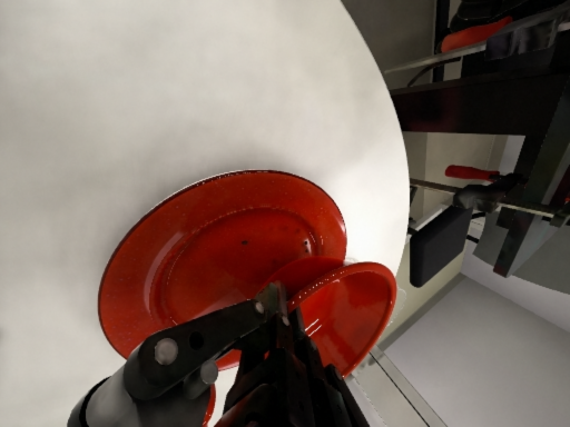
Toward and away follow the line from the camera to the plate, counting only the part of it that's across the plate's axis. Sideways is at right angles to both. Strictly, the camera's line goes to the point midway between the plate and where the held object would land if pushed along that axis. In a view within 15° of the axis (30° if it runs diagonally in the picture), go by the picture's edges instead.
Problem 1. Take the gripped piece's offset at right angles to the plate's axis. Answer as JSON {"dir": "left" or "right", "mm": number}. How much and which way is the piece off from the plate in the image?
{"dir": "right", "mm": 24}

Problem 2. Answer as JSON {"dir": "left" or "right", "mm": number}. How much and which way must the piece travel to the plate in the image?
{"dir": "left", "mm": 24}

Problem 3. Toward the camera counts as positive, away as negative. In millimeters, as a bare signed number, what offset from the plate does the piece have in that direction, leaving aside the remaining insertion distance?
-15

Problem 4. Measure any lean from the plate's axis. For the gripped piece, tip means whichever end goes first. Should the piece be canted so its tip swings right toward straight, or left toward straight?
Right
